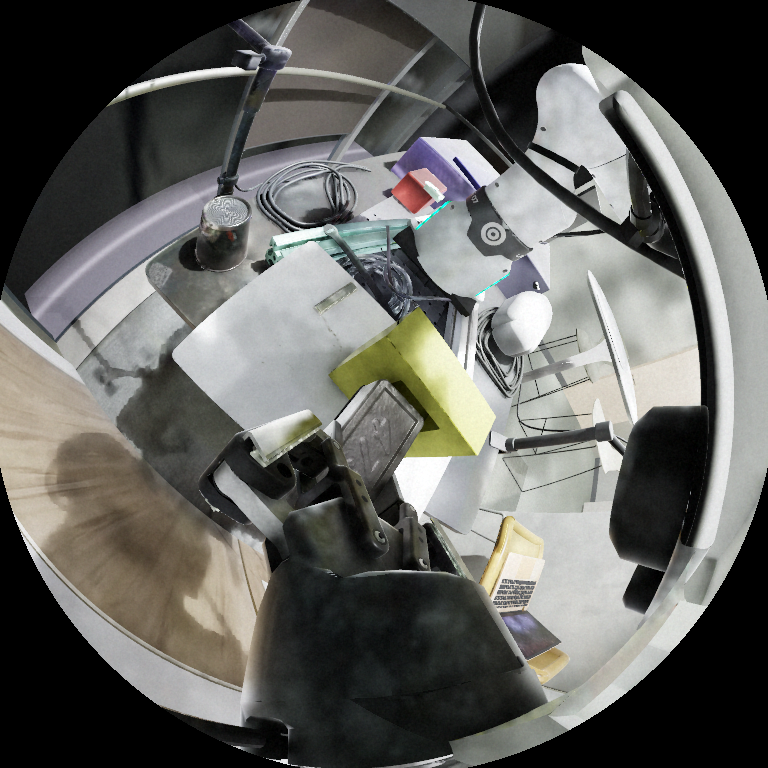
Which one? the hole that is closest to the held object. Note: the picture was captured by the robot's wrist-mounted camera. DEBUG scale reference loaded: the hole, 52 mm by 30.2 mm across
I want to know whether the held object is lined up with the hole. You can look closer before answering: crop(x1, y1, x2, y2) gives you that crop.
crop(290, 300, 470, 480)
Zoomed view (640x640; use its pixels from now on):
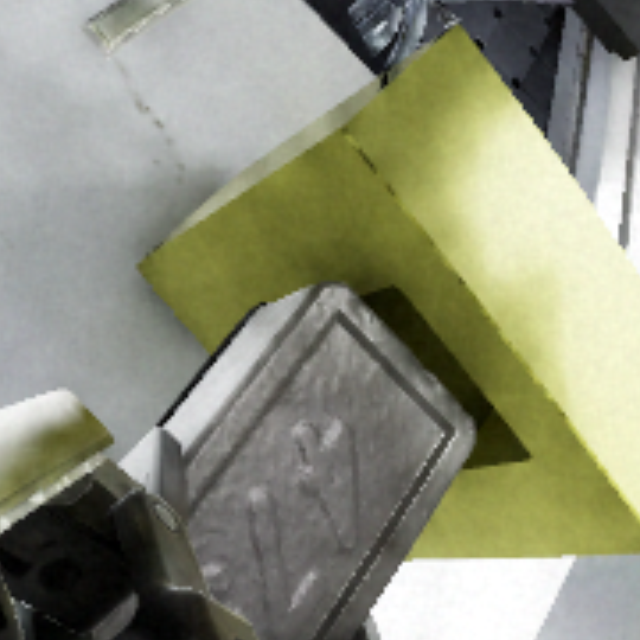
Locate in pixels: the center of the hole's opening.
[423, 385]
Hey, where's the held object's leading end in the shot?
[374, 356]
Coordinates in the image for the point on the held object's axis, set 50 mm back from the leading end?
[246, 539]
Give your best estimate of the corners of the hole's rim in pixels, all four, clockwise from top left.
[314, 311], [393, 279], [536, 460], [448, 472]
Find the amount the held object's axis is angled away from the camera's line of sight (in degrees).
61°
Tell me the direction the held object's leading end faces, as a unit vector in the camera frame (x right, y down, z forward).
[0.52, -0.69, 0.51]
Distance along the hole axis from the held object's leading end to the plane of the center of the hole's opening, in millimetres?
4 mm
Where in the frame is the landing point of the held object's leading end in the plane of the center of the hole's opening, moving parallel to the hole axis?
[383, 345]
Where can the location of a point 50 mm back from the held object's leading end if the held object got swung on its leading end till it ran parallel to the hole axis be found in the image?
[234, 523]
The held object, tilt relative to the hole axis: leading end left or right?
Left
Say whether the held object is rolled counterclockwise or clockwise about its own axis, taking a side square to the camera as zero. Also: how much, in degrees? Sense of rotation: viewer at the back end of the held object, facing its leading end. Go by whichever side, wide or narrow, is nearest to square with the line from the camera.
Clockwise, 22°
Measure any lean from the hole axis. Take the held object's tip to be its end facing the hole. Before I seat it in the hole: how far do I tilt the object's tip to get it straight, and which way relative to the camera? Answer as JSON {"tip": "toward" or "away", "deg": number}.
{"tip": "away", "deg": 3}
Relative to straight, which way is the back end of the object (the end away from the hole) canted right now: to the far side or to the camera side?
Far side
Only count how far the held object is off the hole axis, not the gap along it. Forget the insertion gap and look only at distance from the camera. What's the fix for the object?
Move it away from the camera.
